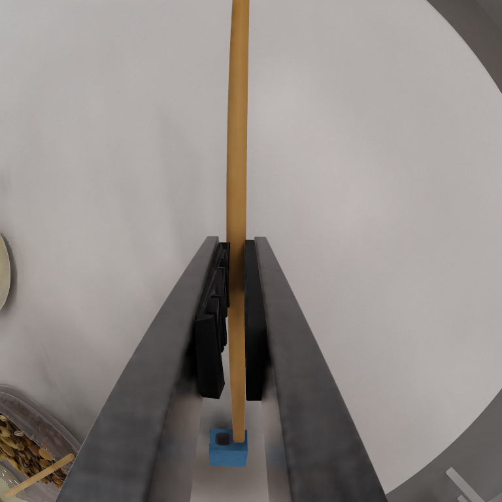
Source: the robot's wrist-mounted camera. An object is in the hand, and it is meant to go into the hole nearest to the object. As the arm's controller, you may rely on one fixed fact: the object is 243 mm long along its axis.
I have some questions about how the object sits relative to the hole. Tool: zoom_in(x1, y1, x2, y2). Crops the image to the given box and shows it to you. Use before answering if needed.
zoom_in(180, 380, 280, 480)
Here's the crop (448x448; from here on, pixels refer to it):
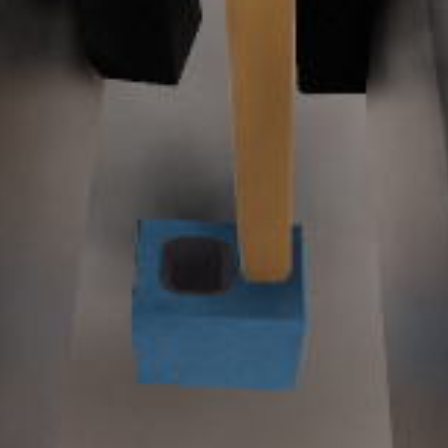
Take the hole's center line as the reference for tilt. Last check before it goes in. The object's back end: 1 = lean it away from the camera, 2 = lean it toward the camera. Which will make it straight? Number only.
1
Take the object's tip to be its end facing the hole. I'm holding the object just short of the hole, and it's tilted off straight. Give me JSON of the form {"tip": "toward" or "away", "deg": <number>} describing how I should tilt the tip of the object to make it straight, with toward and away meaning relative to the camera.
{"tip": "toward", "deg": 4.7}
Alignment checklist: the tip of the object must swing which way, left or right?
left
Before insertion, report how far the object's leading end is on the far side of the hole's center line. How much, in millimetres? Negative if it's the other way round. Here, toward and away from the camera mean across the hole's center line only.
0.3
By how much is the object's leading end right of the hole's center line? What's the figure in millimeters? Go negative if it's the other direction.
9.7
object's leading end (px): (265, 264)
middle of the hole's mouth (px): (195, 265)
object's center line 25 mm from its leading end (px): (263, 179)
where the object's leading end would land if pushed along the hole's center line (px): (265, 269)
